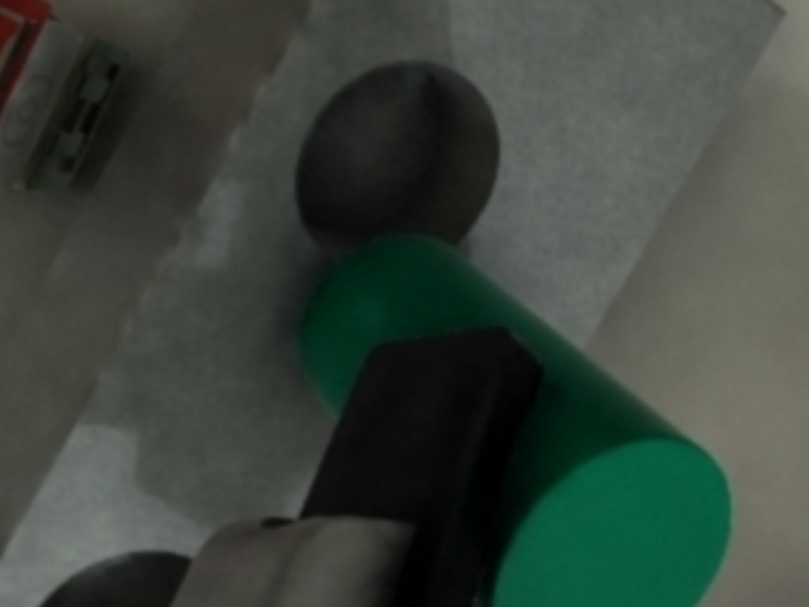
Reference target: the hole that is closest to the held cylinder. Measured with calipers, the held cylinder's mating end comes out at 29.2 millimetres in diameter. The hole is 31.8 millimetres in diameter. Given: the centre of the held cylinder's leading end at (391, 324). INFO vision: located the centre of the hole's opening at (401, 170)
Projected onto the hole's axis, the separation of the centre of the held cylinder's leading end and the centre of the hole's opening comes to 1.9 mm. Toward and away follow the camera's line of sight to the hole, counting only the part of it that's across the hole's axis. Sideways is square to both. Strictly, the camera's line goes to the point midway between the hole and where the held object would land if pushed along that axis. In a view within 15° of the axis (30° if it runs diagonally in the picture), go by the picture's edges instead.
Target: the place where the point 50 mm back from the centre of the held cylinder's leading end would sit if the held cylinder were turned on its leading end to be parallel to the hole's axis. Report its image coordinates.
(571, 511)
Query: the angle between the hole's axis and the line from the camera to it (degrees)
29.6°
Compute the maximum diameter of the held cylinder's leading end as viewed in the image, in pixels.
200 px
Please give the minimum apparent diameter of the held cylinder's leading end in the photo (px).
161 px
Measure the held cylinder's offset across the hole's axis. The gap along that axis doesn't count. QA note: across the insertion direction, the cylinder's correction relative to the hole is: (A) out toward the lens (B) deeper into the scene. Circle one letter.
A
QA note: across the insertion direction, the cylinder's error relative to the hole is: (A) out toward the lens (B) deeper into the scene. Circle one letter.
B
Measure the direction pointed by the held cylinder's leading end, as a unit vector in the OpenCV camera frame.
[-0.41, -0.34, 0.85]
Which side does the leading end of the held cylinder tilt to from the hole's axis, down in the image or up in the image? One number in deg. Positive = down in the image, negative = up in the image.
-1.2
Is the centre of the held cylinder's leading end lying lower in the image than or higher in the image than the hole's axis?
Lower
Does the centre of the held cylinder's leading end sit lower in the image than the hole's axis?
Yes
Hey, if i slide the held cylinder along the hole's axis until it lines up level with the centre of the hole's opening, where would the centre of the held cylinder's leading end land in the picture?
(385, 319)
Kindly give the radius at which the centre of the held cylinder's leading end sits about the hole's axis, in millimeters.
22.9 mm
